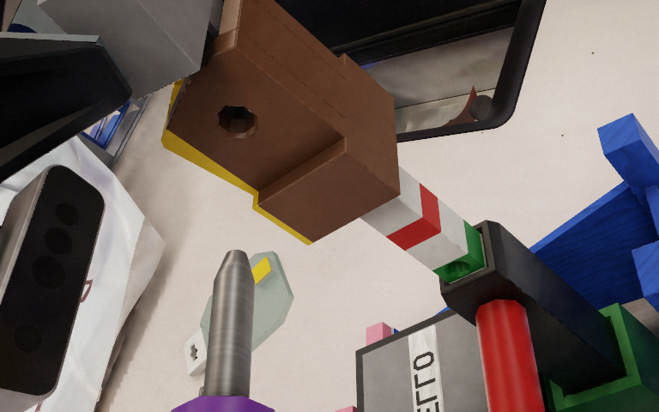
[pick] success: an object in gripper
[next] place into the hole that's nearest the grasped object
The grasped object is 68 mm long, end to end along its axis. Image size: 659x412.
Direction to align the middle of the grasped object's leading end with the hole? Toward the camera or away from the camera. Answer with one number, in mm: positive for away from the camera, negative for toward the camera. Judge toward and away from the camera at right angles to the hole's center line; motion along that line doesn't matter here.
1

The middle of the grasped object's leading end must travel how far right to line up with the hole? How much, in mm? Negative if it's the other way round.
-3

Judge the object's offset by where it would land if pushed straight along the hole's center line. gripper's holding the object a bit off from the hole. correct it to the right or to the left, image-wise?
to the left

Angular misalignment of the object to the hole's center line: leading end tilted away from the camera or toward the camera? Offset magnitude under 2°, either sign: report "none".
none

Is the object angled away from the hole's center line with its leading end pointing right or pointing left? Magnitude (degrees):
left, 1°
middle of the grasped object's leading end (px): [236, 254]
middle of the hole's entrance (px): [235, 122]
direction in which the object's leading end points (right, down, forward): [-0.02, -0.76, 0.65]
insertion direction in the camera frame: [0.00, -0.76, 0.65]
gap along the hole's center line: 33 mm
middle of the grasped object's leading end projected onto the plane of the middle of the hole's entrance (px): [250, 122]
